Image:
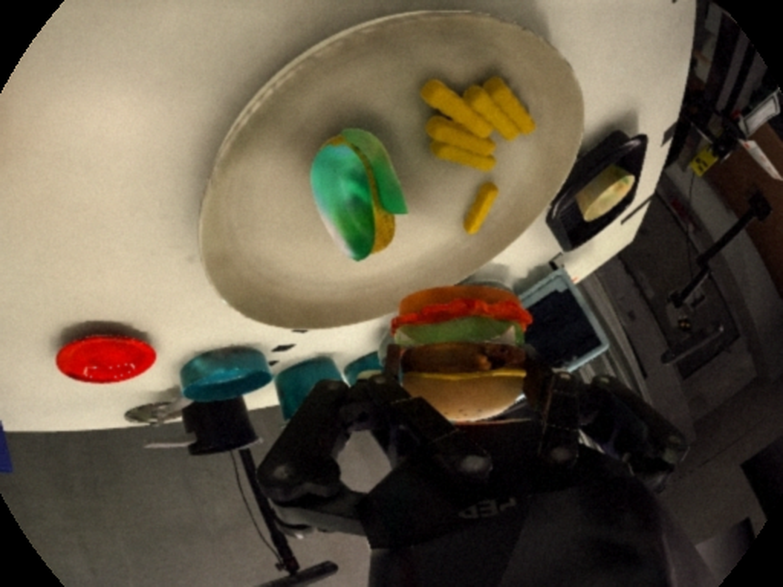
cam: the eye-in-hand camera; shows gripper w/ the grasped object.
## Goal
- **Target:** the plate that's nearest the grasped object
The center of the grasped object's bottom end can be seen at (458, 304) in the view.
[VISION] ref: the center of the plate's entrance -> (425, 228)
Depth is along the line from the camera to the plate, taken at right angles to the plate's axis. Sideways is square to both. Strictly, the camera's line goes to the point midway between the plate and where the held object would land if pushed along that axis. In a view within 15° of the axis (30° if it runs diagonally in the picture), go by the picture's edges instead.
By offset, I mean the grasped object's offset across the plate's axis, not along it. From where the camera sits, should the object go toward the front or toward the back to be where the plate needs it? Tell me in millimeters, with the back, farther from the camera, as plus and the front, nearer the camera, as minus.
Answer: -9 mm
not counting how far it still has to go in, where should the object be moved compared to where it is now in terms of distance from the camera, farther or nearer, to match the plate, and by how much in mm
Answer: nearer, 9 mm
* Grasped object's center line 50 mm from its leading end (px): (460, 393)
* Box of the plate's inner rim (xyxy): [202, 17, 582, 329]
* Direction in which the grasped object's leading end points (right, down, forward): [0.03, -0.95, 0.31]
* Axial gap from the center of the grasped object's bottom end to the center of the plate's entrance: 48 mm
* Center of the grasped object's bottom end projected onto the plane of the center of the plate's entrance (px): (421, 239)
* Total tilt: 26°
